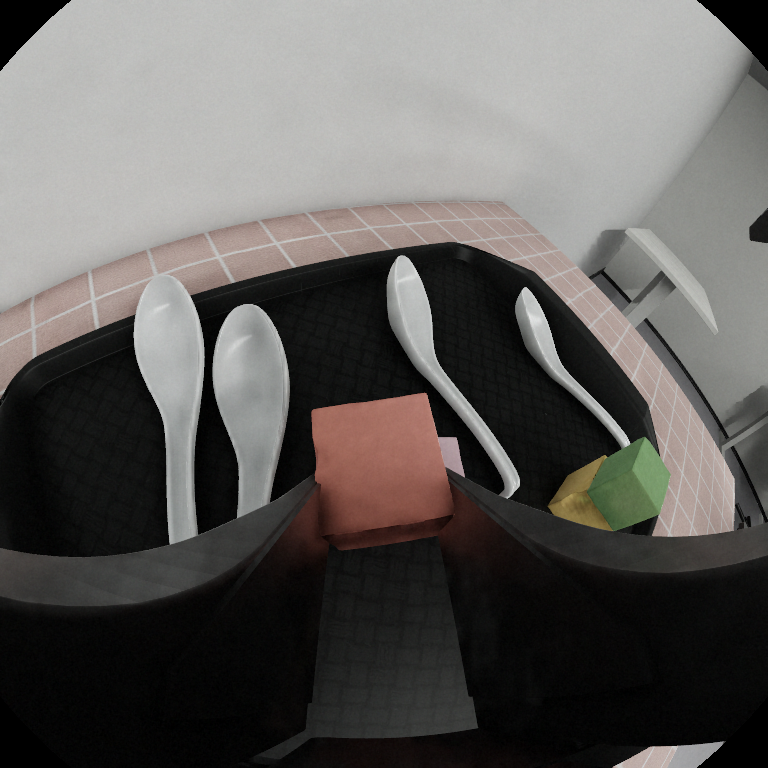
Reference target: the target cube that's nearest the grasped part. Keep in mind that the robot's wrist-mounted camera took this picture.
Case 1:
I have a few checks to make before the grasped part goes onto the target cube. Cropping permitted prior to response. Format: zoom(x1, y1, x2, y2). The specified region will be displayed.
zoom(220, 300, 560, 640)
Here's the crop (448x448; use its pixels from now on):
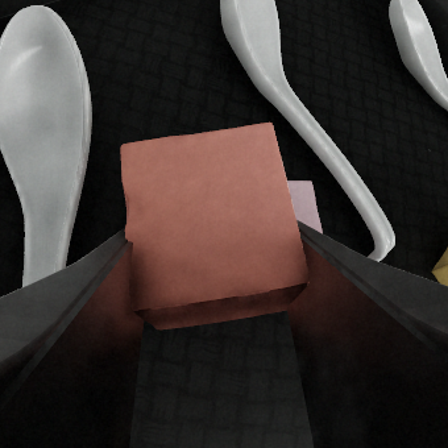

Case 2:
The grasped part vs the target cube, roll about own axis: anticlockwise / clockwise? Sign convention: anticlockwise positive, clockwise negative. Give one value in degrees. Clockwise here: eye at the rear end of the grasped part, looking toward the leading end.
2

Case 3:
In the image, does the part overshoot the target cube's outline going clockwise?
No.

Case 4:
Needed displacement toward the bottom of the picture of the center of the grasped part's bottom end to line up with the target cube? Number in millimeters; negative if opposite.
-12.3

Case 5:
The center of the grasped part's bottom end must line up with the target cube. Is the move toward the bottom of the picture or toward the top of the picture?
up

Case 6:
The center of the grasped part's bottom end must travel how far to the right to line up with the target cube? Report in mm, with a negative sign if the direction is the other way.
22.3

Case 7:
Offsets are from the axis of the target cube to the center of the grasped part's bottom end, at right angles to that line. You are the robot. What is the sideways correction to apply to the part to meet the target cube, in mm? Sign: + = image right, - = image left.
+22.3 mm

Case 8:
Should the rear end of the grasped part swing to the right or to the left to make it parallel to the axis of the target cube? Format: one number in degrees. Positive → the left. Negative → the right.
-20

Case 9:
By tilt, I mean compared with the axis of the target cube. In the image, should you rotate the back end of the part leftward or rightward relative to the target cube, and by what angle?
Rightward, 20°

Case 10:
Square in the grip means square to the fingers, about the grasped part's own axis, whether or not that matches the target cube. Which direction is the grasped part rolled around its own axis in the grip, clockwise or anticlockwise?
anticlockwise
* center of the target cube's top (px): (274, 228)
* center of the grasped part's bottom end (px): (213, 253)
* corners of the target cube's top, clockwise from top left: (214, 176), (312, 178), (333, 277), (228, 287)
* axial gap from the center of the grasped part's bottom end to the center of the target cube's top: 8.8 mm
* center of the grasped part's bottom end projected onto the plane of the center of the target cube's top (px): (203, 262)
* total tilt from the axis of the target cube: 20°
